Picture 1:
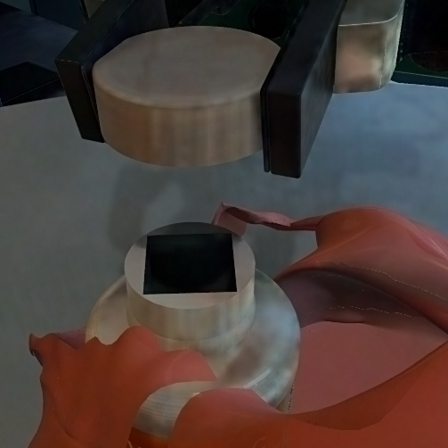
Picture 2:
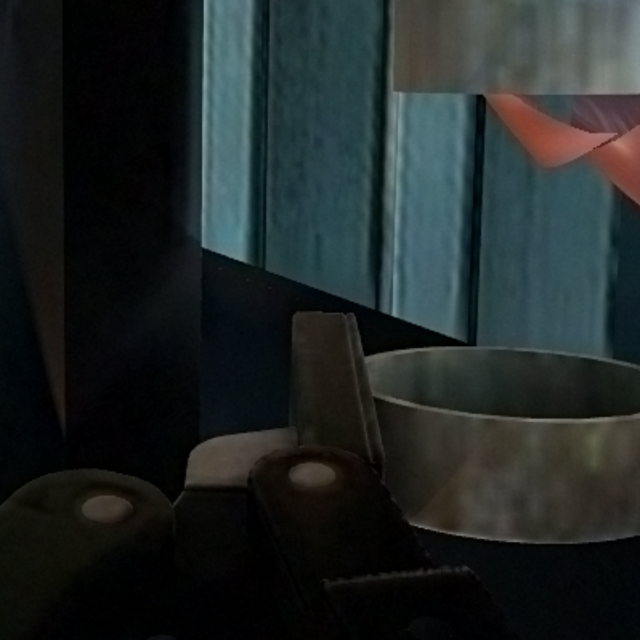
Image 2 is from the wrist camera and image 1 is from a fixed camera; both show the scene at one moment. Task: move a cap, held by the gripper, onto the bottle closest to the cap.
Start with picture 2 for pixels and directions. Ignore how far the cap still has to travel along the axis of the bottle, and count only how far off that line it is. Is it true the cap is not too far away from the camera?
Yes
